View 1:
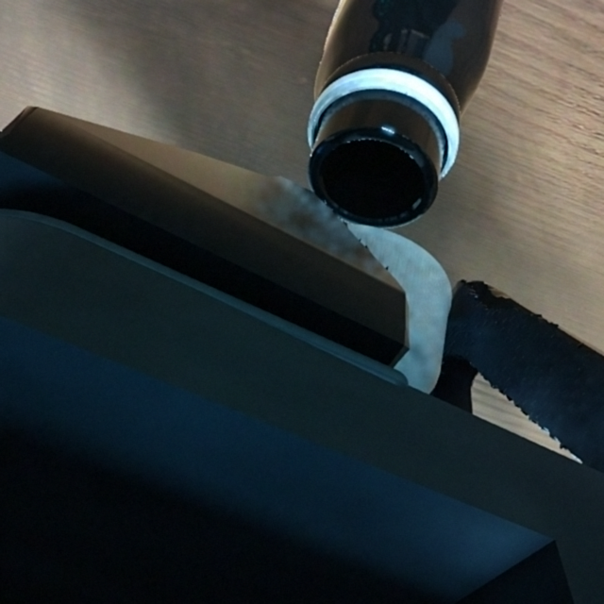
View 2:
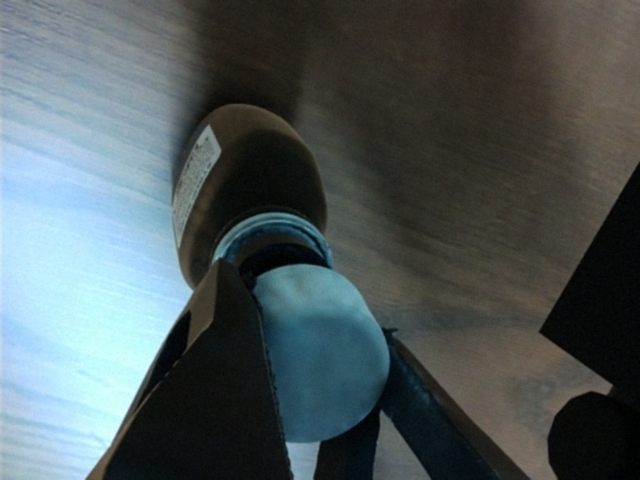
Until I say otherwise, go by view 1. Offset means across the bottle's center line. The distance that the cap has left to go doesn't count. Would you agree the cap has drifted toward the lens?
No
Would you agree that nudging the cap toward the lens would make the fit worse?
No
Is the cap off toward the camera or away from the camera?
away from the camera
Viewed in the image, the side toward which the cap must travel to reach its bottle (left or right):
Left
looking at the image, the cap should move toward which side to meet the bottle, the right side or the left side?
the left side
